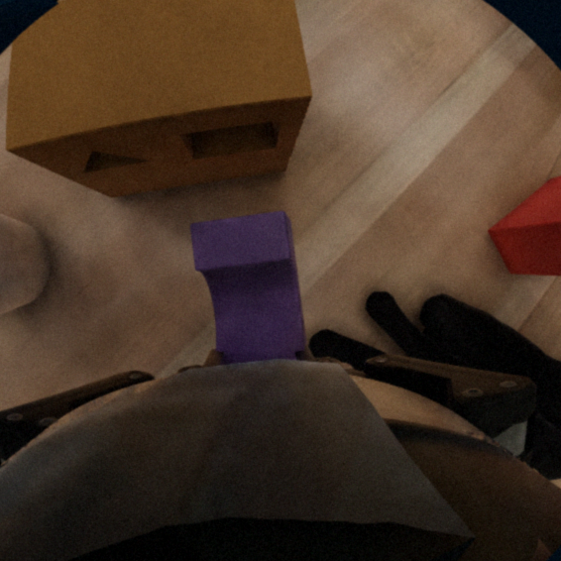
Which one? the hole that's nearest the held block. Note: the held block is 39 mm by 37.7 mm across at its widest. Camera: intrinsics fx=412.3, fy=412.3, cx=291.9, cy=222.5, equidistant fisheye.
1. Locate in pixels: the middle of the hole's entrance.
(232, 141)
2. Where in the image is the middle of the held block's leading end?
(244, 220)
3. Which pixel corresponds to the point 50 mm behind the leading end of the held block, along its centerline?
(259, 336)
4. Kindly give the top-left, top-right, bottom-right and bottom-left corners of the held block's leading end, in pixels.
(188, 223), (284, 209), (290, 218), (212, 228)
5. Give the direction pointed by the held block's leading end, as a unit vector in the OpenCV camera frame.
[-0.13, -0.99, 0.08]
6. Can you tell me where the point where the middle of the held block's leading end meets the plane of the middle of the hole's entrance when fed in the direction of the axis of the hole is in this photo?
(234, 145)
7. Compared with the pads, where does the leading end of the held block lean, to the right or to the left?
Left
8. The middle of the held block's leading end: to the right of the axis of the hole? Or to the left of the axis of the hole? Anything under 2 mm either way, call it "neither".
neither
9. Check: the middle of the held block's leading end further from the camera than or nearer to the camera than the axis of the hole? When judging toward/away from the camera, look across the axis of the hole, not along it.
Further
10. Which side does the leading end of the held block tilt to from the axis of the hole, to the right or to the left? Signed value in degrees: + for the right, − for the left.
1
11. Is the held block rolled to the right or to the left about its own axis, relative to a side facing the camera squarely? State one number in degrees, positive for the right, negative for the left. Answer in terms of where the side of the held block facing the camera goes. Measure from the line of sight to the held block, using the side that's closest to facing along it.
-9
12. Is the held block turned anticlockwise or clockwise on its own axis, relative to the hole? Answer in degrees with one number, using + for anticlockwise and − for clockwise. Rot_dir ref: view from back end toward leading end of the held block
8
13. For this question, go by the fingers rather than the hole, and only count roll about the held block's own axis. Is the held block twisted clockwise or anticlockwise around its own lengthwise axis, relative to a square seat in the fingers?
Anticlockwise
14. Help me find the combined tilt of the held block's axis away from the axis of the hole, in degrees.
1°
